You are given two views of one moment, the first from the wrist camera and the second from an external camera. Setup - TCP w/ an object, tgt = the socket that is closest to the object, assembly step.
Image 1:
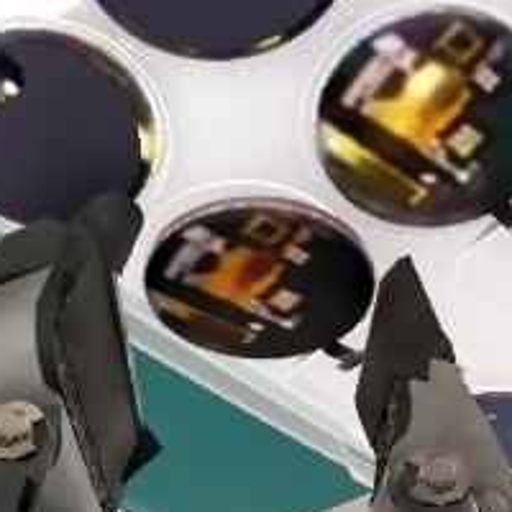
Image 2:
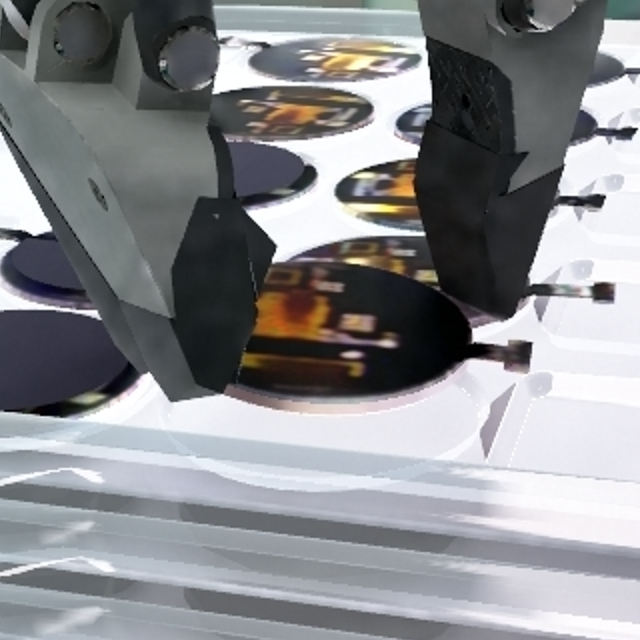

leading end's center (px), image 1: [259, 281]
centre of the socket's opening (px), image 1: [245, 280]
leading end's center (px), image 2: [321, 342]
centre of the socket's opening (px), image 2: [322, 400]
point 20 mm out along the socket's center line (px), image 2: [320, 276]
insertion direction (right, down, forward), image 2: [0.04, 0.90, 0.44]
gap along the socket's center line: 6.7 mm
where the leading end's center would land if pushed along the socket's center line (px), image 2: [321, 382]
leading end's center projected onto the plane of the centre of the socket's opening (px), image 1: [260, 259]

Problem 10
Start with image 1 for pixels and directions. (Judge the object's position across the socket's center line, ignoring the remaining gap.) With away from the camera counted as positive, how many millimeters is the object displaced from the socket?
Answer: -6.1 mm

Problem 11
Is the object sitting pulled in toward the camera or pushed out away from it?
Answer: Pulled in toward the camera, 6.1 mm.

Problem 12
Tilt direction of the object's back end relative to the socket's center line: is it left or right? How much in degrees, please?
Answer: 1° right

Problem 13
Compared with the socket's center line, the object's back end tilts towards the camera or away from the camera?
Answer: away

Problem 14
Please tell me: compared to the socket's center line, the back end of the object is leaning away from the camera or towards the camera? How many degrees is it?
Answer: 6° away

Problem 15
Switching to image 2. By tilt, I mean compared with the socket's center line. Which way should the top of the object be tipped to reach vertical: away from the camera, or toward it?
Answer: away

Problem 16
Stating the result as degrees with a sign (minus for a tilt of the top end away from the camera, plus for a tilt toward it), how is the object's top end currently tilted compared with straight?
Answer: +5°
